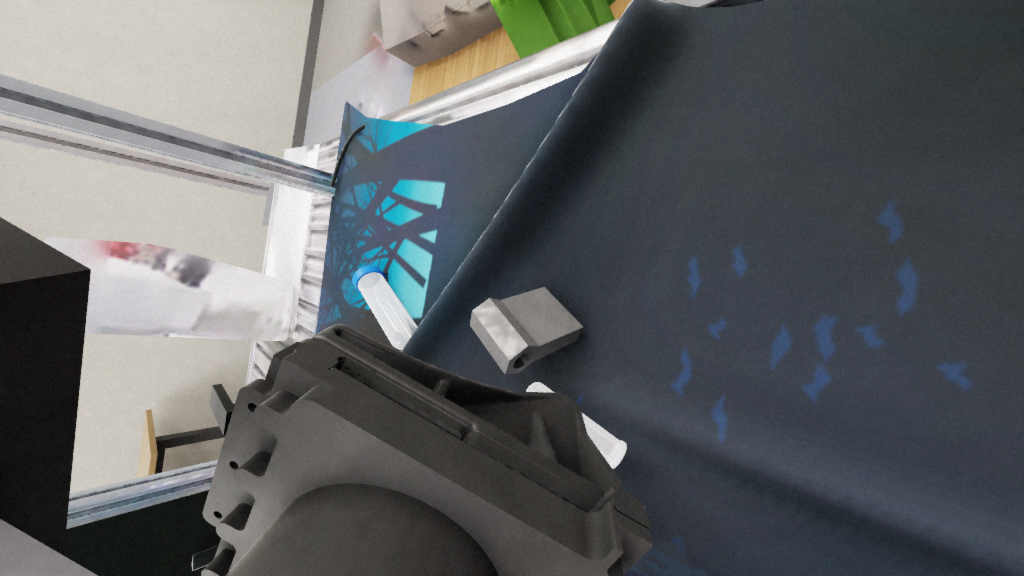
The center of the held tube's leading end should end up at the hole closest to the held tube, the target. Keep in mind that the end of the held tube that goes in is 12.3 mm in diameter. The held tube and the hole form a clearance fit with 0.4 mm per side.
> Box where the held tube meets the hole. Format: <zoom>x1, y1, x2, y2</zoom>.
<zoom>430, 310, 590, 470</zoom>
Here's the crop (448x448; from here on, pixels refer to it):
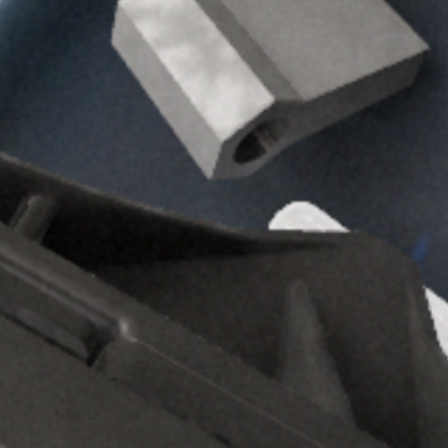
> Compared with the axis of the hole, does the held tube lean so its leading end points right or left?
left
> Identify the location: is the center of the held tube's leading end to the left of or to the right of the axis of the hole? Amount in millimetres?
6.8 mm left
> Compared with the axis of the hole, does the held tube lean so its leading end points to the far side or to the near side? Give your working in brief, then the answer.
If it were straight, the held tube would be seen about 71° from end-on
It's seen about 88° from end-on
Its tail end leans 88 - 71 = 17° to the far side, so its leading end points to the near side
Answer: near side
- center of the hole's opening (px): [260, 140]
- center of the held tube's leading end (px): [274, 217]
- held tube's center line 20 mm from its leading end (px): [364, 285]
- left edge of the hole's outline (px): [234, 161]
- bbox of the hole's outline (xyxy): [233, 116, 287, 164]
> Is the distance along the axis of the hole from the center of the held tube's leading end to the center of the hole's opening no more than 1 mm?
no
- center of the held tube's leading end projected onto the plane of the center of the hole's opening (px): [233, 162]
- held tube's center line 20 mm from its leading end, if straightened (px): [340, 308]
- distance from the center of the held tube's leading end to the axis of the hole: 6.8 mm
